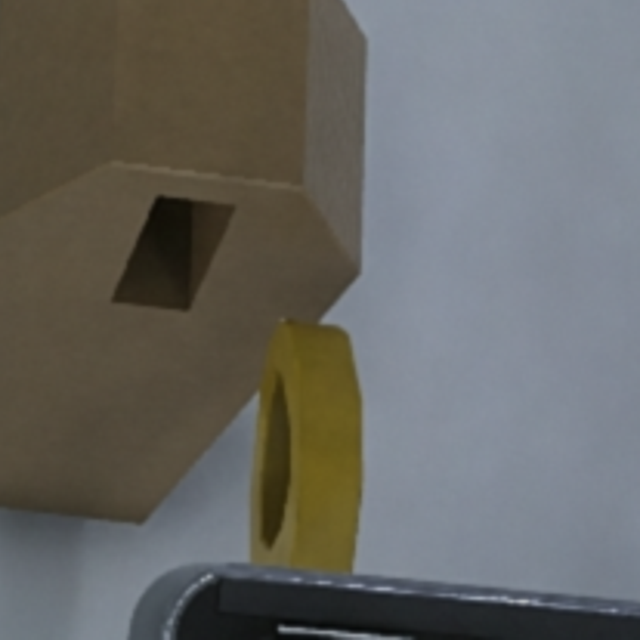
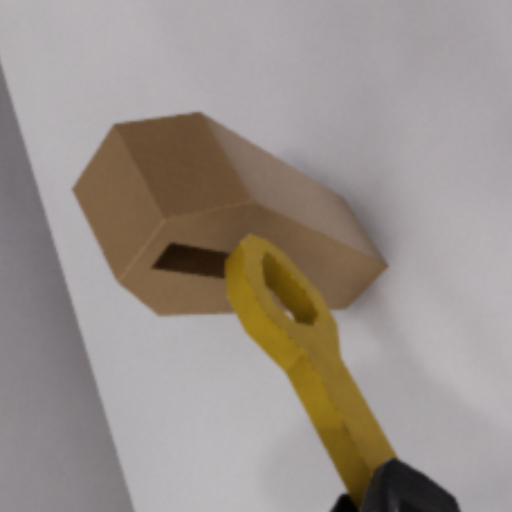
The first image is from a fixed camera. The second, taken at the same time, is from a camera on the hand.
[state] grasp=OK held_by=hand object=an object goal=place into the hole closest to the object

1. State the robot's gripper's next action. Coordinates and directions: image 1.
Tilt the object's tail end 3° further from the camera, pivoting on its leading end. Move the object 17.4 mm to the left and 2.0 mm nearer to the camera. Then guide it straight in.
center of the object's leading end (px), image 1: (304, 333)
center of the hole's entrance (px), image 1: (172, 254)
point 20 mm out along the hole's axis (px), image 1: (167, 392)
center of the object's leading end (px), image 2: (249, 246)
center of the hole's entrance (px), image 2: (203, 262)
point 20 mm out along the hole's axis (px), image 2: (232, 316)
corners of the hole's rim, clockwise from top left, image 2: (170, 242), (251, 257), (232, 279), (150, 268)
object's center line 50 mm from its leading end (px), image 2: (329, 394)
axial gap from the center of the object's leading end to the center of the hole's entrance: 9.8 mm
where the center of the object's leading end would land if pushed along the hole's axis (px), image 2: (233, 219)
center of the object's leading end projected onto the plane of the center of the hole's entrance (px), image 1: (306, 265)
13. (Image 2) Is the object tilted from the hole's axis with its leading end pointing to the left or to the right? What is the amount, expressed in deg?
right, 1°
